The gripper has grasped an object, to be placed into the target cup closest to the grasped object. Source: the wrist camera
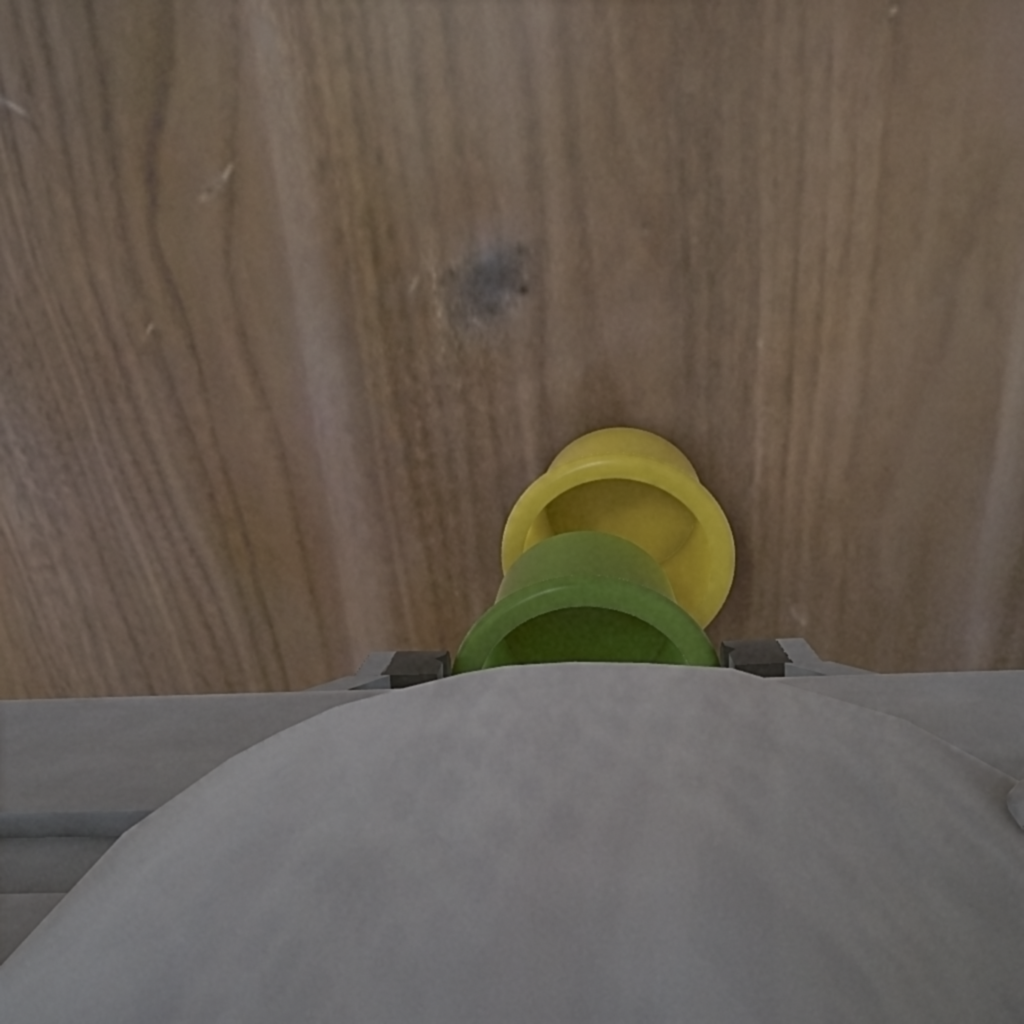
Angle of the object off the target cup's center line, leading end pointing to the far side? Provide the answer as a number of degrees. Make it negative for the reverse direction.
4
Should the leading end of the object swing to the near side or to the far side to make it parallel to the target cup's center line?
near side
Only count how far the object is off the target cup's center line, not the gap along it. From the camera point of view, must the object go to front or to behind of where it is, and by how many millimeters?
To front, 1.0 mm
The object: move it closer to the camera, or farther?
Closer
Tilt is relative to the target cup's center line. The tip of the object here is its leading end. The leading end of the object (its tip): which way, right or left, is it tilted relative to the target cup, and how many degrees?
Left, 4°
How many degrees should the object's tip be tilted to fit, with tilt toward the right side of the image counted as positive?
4°
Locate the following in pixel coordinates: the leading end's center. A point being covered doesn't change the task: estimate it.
(585, 612)
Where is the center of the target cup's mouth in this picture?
(616, 565)
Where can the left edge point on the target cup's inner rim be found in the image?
(522, 555)
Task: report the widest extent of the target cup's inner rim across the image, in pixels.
189 px
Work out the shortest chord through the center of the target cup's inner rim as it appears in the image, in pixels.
163 px
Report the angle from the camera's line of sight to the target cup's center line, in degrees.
29°
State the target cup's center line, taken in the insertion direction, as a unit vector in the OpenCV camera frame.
[0.13, -0.43, 0.89]
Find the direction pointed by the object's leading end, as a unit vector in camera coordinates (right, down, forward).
[0.06, -0.38, 0.92]
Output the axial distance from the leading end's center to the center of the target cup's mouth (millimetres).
20.6 mm
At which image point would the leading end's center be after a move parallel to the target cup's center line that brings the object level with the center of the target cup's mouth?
(590, 566)
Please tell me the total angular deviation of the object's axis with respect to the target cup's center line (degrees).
5°
